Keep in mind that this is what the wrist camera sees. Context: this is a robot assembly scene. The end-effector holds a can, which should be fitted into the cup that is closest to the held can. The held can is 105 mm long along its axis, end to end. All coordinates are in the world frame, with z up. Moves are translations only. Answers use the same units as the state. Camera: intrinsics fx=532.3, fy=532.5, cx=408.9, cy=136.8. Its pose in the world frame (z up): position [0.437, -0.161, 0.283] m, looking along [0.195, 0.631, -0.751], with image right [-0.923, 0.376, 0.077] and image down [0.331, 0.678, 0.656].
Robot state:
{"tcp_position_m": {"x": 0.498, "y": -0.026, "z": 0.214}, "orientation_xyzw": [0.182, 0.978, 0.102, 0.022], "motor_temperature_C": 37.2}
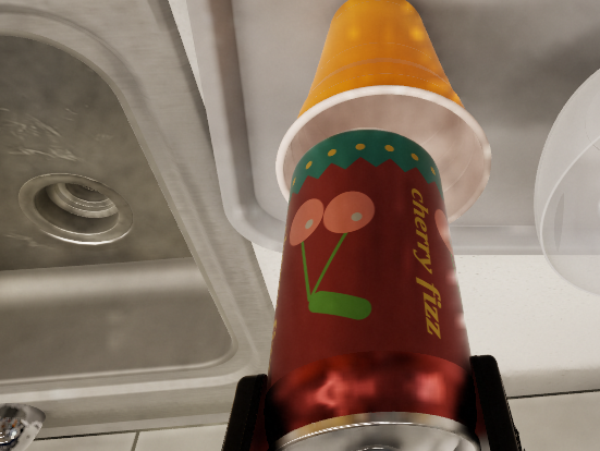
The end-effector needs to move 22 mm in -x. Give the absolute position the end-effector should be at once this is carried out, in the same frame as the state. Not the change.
{"x": 0.476, "y": -0.026, "z": 0.214}
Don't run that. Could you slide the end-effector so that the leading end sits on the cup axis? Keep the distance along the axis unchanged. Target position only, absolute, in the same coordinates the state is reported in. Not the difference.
{"x": 0.496, "y": -0.011, "z": 0.214}
